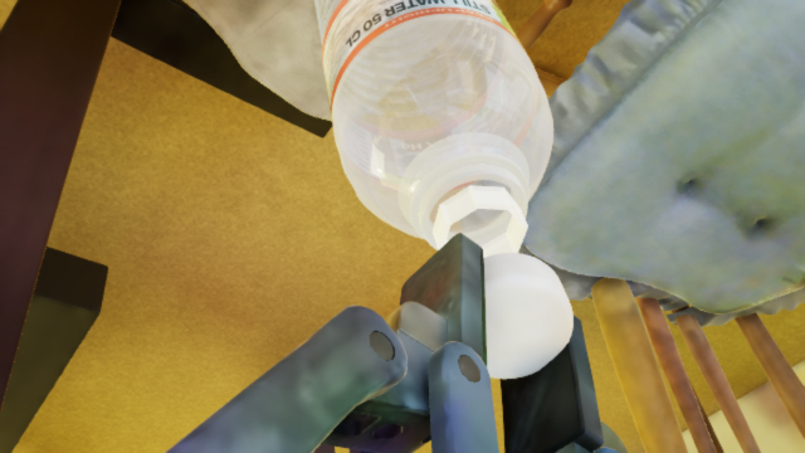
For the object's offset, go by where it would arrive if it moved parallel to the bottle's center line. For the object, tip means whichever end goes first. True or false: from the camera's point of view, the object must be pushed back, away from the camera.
False

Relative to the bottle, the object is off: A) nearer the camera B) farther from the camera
B

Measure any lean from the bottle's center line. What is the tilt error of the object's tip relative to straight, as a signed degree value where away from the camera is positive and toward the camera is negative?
+15°

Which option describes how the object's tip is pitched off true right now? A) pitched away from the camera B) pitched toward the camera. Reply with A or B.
A

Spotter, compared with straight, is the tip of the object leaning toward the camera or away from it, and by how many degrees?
Away from the camera, 15°
